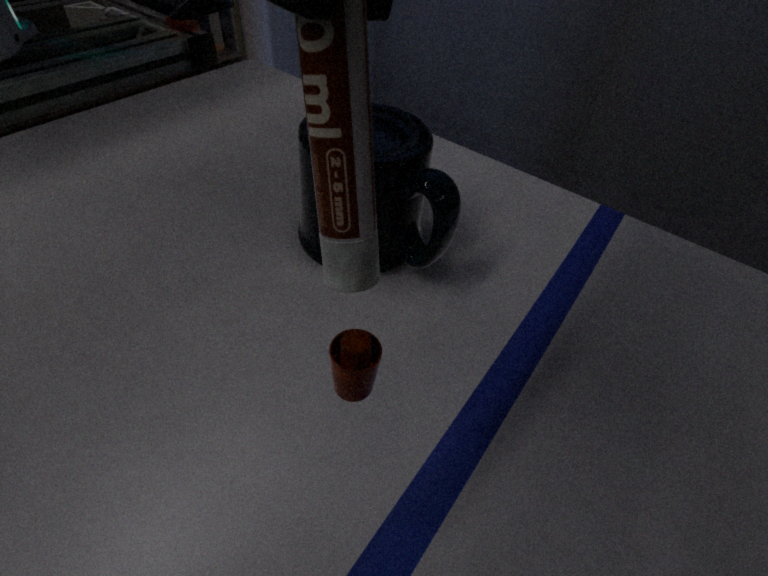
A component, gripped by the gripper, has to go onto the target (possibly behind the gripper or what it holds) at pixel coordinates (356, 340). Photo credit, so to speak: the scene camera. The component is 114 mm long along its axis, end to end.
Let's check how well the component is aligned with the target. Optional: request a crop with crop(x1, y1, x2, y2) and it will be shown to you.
crop(250, 160, 480, 390)
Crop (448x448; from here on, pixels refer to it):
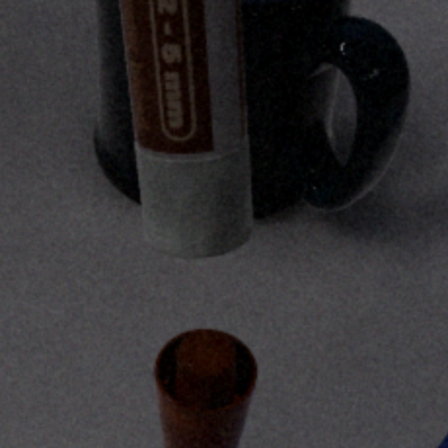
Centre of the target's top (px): (207, 350)
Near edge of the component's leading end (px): (195, 259)
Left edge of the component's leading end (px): (145, 236)
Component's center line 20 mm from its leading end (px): (190, 116)
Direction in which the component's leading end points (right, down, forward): [0.04, 0.88, 0.47]
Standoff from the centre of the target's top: 19.0 mm
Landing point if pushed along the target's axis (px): (196, 307)
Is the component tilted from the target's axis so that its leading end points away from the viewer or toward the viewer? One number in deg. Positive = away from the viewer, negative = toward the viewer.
-18.4
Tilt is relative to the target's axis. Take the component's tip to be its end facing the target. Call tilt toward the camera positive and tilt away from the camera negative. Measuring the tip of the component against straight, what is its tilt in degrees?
+18.4°
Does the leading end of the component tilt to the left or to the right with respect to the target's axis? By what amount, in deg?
6.7° right
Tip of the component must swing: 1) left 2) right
1
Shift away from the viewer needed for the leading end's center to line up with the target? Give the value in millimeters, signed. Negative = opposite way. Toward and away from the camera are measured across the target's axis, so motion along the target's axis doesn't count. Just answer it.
-9.5
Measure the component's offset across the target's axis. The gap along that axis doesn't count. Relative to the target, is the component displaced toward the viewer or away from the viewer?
Away from the viewer
